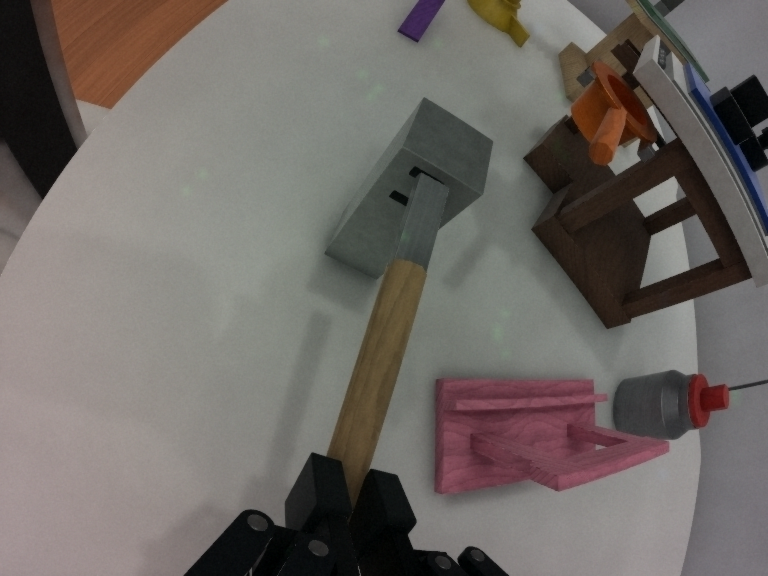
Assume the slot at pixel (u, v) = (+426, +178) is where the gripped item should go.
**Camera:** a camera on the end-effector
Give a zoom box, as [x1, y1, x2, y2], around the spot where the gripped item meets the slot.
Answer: [370, 130, 550, 310]
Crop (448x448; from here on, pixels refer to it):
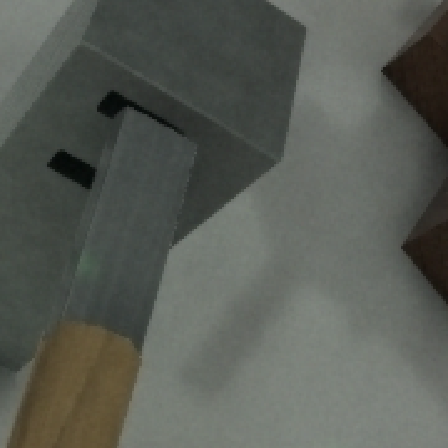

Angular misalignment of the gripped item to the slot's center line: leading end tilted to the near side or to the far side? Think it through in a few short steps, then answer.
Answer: If it were straight, the gripped item would be seen about 48° from end-on
It's seen about 56° from end-on
Its back end leans 56 - 48 = 8° to the far side, so its leading end points to the near side
Answer: near side

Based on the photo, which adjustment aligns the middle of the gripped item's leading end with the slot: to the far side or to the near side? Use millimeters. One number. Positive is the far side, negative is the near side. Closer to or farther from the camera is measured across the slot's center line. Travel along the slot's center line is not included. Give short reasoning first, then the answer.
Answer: Leading end at (156, 129), slot at (140, 121)
Gap along the axis ≈ 6.9 mm
Pushed straight in, it lands at (168, 90)
Its miss has a component of 38.3 px to the near side
Scale that way ≈ 5.45 px/mm
Offset = 38.3 / 5.45 = 7.0 mm
Answer: 7.0

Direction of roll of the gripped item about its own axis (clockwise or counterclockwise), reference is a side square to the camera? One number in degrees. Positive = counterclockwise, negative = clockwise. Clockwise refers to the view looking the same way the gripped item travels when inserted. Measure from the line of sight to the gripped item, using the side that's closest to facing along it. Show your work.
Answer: Across its leading end, its midline runs from (120, 109) to (191, 149)
Square to the camera, that would run from (115, 117) to (197, 141)
So it's rolled about 22° clockwise
Answer: -22

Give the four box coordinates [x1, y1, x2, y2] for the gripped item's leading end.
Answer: [113, 103, 199, 154]

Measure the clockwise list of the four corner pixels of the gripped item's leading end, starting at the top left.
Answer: (113, 115), (127, 103), (199, 143), (183, 154)

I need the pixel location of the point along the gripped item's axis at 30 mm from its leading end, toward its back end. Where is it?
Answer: (88, 359)

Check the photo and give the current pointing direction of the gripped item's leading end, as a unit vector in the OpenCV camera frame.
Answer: [0.29, -0.91, 0.29]

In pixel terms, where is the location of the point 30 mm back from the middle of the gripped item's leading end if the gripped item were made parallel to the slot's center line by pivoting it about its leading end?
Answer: (87, 341)

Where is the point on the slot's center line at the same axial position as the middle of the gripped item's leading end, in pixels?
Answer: (127, 160)

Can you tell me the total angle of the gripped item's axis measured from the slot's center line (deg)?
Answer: 8°
